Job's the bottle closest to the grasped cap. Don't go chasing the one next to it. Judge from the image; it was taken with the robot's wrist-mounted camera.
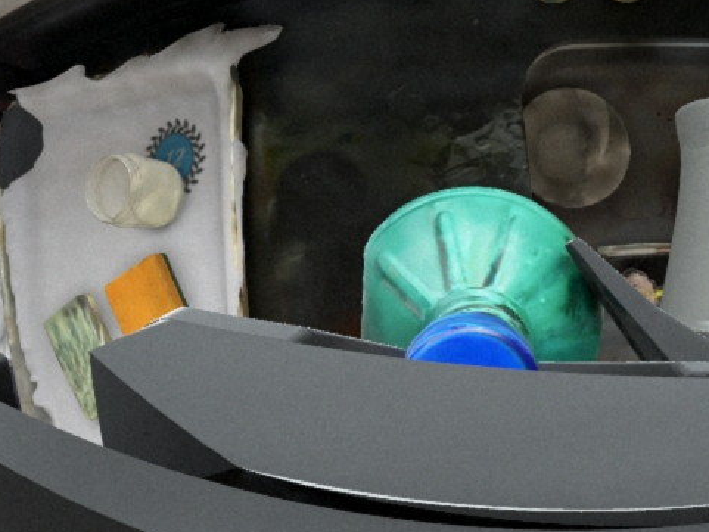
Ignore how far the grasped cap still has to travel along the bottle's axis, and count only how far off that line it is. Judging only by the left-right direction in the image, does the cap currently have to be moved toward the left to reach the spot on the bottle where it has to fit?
No
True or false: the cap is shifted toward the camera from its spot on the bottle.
False
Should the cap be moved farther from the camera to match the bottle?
No
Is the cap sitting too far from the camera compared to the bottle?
Yes
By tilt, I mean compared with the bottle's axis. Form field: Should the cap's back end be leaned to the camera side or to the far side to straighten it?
The back end should be leaned 5° to the far side.
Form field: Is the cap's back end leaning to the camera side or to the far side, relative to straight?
The back end leans 5° to the camera side.
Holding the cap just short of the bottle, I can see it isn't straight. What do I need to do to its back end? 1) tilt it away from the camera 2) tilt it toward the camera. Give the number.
1
